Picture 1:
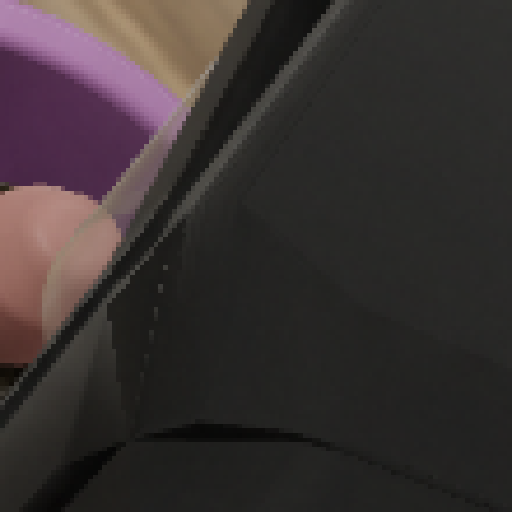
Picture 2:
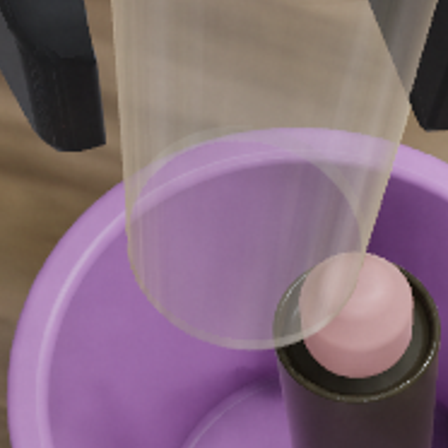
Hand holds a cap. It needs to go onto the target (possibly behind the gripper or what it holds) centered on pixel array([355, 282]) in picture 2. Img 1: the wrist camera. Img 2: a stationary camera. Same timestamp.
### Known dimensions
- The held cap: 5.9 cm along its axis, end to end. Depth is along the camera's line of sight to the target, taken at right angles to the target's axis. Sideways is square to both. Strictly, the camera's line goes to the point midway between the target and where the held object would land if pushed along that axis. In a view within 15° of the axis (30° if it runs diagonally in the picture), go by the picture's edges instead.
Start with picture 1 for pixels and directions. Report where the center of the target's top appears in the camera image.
(81, 234)
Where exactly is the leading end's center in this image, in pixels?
(194, 344)
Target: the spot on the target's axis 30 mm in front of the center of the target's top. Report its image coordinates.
(339, 41)
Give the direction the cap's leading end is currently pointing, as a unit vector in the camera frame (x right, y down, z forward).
[-0.51, 0.54, 0.67]
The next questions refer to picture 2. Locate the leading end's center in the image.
(247, 244)
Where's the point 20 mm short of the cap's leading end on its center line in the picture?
(256, 147)
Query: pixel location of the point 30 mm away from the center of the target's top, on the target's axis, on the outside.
(342, 94)
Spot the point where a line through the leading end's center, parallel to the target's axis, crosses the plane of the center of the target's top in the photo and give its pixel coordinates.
(249, 253)
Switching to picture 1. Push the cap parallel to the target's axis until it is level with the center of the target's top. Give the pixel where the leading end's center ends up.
(180, 354)
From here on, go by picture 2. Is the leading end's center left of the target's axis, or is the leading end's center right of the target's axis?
left
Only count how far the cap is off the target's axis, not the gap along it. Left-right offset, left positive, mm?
9 mm
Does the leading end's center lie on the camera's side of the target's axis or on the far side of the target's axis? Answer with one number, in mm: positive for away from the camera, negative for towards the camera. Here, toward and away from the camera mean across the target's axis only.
3
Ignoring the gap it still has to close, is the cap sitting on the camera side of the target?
No
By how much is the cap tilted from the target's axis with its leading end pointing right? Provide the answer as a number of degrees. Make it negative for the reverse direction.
-7
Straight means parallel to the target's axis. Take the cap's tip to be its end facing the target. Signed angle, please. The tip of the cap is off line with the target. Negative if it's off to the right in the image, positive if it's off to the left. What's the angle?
7°
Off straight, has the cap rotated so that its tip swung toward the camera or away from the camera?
Away from the camera
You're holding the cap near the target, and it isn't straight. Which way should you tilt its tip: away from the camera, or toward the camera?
toward
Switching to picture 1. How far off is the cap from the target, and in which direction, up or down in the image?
10 mm down
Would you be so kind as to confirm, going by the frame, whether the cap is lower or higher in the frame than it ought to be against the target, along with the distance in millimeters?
Lower, 10 mm
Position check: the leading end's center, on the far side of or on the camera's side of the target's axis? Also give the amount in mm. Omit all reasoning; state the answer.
1 mm to the far side
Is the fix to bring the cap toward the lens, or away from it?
Toward the lens, 1 mm.
